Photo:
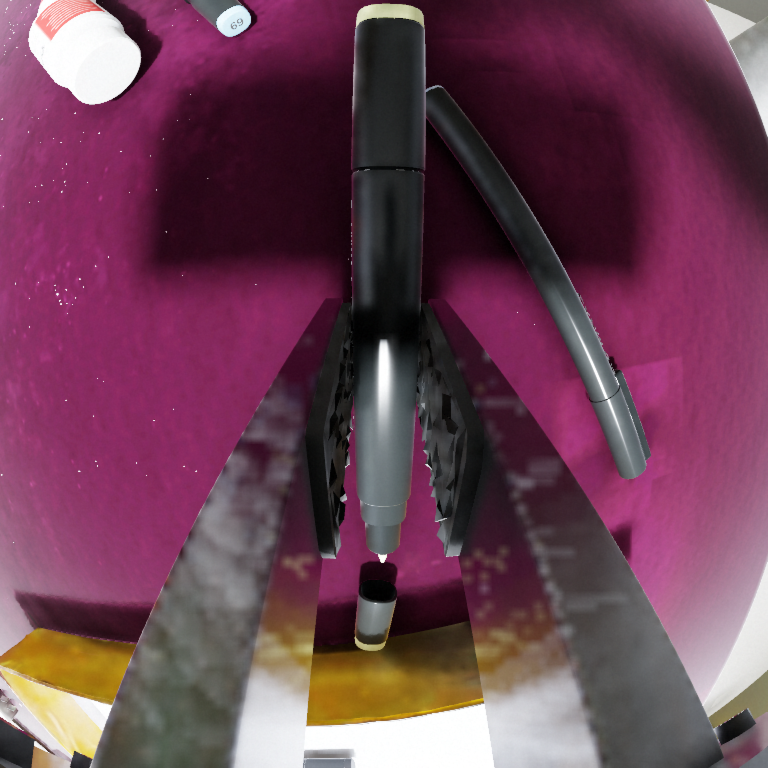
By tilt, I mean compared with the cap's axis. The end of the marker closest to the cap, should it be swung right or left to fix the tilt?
It should be swung left.

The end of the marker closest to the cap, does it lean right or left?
It leans right.

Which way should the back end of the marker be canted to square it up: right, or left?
It should be canted right.

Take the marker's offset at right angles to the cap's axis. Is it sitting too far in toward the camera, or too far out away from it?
Too far in toward the camera

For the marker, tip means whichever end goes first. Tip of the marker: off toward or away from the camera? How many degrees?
Away, 15°

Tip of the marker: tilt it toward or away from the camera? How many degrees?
Toward, 15°
